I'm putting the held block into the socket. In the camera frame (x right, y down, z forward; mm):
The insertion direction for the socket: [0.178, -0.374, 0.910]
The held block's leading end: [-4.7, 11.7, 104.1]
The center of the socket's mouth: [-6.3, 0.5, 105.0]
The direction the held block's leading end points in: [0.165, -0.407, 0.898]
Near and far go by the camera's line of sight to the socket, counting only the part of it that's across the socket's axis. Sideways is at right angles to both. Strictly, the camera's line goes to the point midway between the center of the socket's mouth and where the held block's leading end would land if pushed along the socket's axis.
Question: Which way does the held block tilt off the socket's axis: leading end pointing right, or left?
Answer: Left

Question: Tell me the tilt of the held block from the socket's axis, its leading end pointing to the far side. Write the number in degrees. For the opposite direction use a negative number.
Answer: -1

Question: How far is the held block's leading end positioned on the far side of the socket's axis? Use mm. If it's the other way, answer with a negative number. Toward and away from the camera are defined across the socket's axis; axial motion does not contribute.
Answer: 8

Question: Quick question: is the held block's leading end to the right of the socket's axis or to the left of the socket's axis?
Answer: Right
